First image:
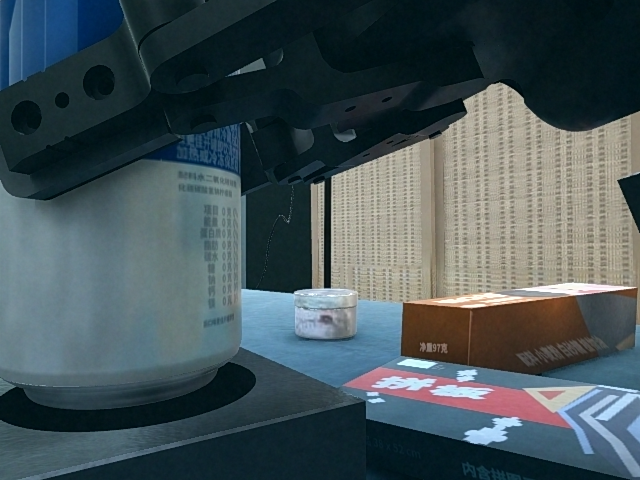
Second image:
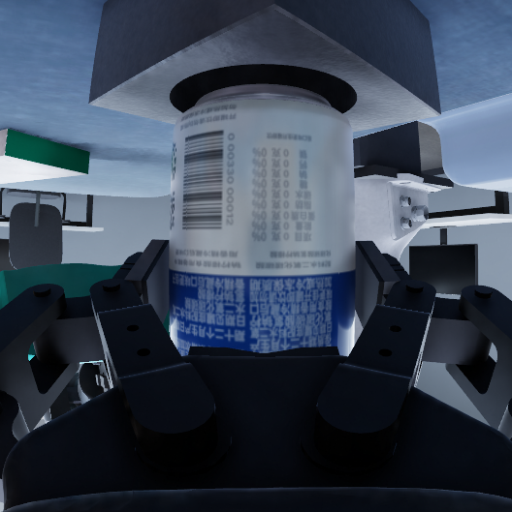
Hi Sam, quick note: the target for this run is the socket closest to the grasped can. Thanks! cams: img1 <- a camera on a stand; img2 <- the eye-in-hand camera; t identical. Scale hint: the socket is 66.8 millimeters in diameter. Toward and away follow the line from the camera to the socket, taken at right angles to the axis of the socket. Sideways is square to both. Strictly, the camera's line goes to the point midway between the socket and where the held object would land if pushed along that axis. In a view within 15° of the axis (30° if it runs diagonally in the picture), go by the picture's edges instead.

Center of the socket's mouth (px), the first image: (136, 385)
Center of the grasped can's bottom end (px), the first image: (127, 381)
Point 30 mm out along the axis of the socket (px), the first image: (136, 278)
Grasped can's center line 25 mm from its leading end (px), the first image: (127, 292)
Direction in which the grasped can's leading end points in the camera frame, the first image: [0.01, 1.00, -0.01]
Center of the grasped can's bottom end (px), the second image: (263, 107)
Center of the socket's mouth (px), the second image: (263, 102)
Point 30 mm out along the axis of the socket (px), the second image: (262, 185)
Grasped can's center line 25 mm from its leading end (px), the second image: (262, 175)
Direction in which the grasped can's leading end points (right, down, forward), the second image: [0.00, -0.99, 0.15]
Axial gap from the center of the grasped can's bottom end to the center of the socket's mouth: 1.0 mm
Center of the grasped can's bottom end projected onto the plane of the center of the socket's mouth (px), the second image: (263, 104)
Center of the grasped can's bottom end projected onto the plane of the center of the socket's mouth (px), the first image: (127, 384)
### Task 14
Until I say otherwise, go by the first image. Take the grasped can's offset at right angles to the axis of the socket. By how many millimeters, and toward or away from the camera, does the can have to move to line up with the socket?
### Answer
1.4 mm toward the camera.
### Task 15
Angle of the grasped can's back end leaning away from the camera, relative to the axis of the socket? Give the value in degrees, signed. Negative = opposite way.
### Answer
0
